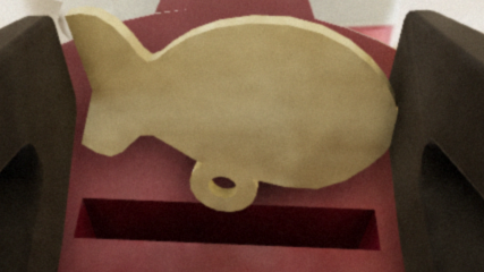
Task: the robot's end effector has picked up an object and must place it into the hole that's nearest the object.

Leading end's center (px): (223, 206)
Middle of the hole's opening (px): (226, 223)
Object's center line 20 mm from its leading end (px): (226, 90)
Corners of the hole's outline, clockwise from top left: (82, 197), (374, 209), (380, 250), (73, 237)
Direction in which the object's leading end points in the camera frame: [-0.01, 0.78, 0.62]
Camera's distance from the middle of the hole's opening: 8.7 cm
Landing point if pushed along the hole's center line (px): (222, 224)
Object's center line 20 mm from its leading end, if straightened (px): (225, 117)
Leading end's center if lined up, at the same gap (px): (227, 205)
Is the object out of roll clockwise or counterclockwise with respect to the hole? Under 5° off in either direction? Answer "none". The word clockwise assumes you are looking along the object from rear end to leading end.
Clockwise
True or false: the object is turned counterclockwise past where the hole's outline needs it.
False
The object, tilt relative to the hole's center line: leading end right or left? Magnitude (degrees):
0°
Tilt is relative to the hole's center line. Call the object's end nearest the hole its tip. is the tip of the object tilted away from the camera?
no
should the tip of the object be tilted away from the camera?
yes
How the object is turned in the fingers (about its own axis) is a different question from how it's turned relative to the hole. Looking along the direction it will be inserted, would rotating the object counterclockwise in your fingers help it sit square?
Yes
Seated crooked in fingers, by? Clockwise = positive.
+10°
